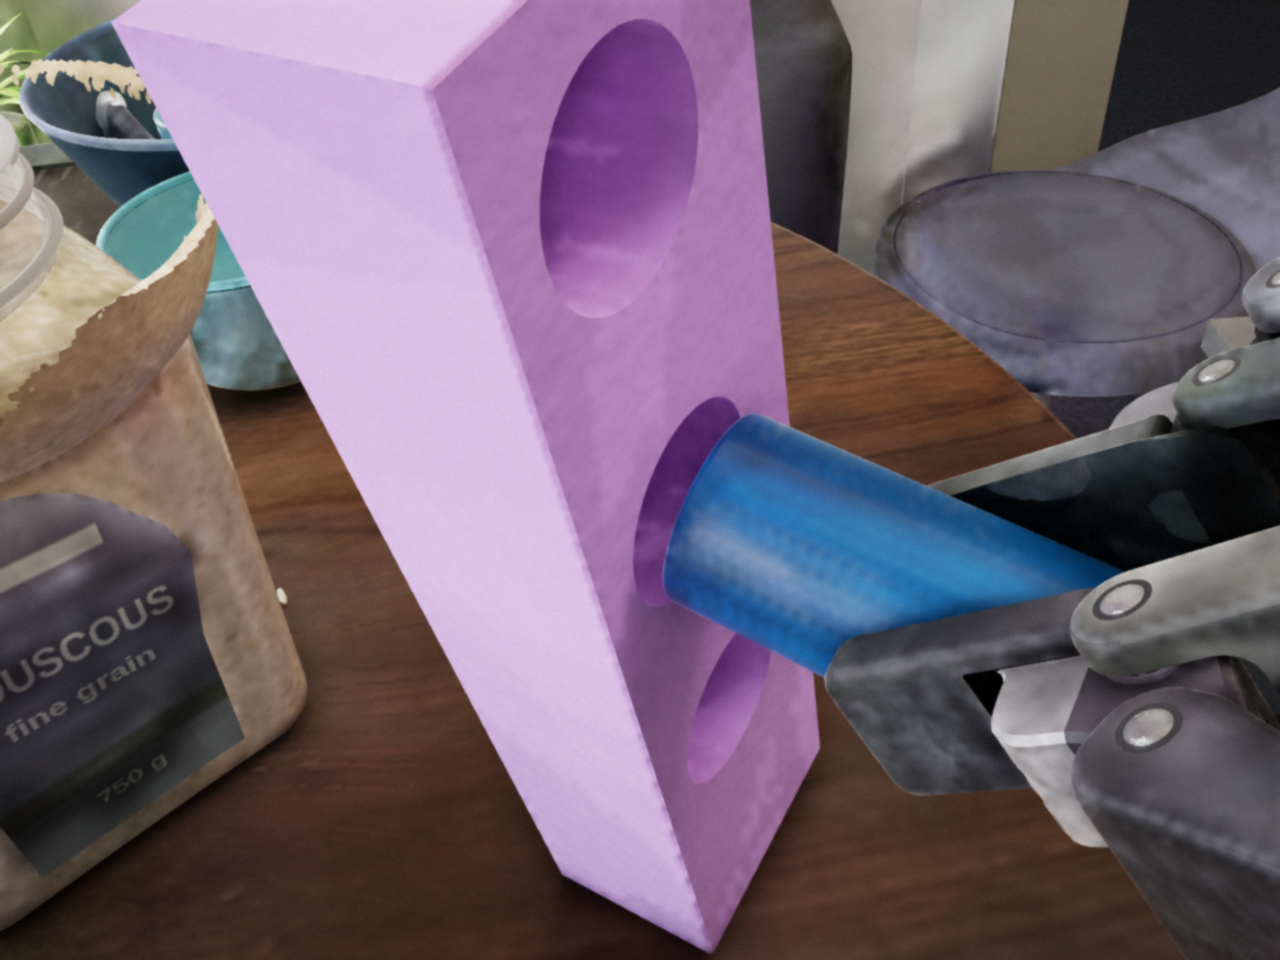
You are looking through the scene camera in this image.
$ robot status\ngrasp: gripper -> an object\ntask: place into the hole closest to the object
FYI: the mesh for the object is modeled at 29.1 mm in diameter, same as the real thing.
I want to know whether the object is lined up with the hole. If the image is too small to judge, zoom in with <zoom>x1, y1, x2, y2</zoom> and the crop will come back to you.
<zoom>630, 240, 1070, 680</zoom>
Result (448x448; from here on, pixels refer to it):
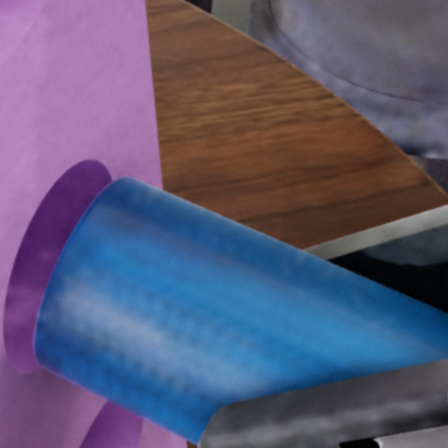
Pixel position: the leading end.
[83, 270]
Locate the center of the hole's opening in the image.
[62, 267]
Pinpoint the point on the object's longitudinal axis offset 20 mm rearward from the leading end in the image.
[214, 331]
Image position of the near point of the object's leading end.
[54, 261]
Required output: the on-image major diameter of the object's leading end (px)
210
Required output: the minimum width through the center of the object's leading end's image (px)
55
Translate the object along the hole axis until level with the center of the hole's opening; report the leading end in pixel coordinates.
[64, 263]
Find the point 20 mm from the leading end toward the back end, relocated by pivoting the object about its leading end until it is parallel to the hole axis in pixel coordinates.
[216, 317]
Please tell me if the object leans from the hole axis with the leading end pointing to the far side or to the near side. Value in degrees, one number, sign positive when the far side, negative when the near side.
-7
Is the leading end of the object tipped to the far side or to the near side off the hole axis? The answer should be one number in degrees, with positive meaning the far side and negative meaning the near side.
-7
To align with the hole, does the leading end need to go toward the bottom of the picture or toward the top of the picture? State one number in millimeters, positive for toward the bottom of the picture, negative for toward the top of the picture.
+0.6
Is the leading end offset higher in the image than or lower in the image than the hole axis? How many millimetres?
0.6 mm higher
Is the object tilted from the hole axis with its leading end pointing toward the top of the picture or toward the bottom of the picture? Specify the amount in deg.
5 degrees up
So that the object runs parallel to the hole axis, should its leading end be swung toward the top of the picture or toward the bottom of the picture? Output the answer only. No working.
Down
